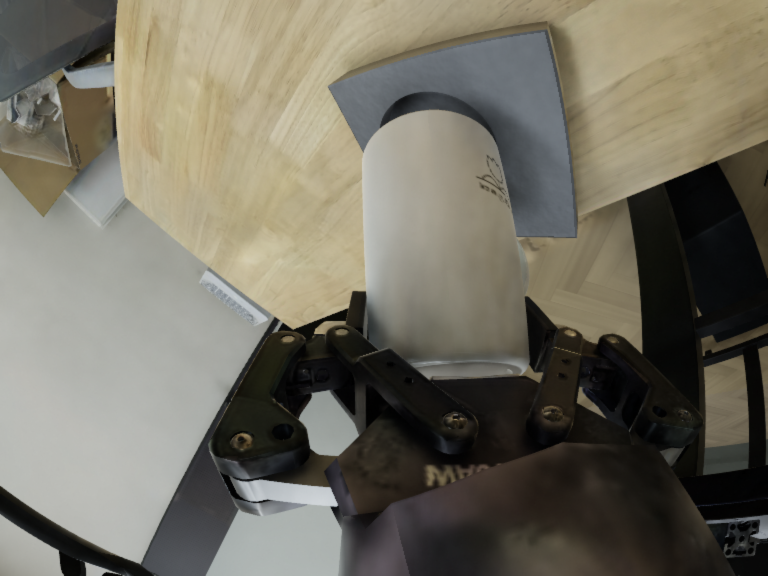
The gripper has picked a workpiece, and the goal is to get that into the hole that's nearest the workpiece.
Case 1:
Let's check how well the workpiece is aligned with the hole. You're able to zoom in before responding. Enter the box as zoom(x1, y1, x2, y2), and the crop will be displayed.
zoom(130, 70, 570, 510)
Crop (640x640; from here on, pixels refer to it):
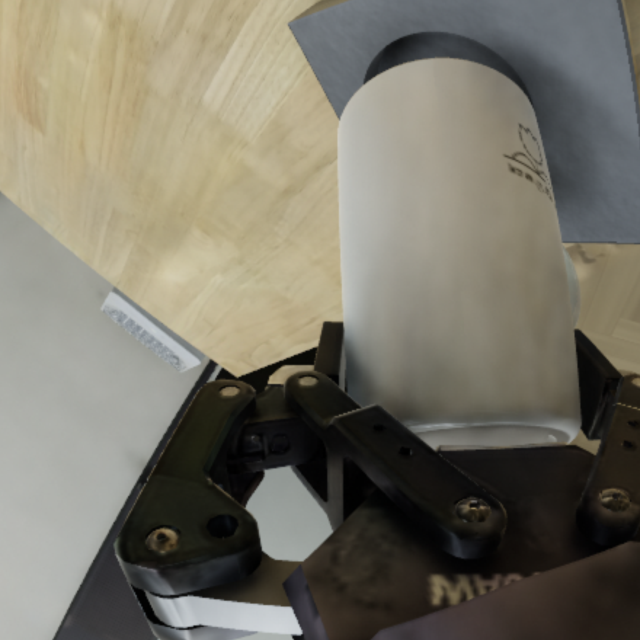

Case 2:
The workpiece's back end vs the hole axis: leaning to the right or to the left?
Right

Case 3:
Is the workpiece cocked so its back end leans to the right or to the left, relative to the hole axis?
Right

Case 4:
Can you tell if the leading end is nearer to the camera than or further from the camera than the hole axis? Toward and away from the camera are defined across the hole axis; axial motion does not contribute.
Nearer

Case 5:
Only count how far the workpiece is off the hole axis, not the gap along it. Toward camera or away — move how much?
11 mm away from the camera.

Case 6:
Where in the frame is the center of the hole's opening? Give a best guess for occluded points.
(445, 114)

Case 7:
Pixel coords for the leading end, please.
(437, 138)

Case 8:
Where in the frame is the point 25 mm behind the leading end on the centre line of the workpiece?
(443, 181)

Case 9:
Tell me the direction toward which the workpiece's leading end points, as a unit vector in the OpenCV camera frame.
[0.00, -0.89, 0.45]

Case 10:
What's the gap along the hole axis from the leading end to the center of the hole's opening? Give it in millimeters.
33 mm

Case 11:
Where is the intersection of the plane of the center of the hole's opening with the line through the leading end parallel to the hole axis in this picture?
(458, 101)
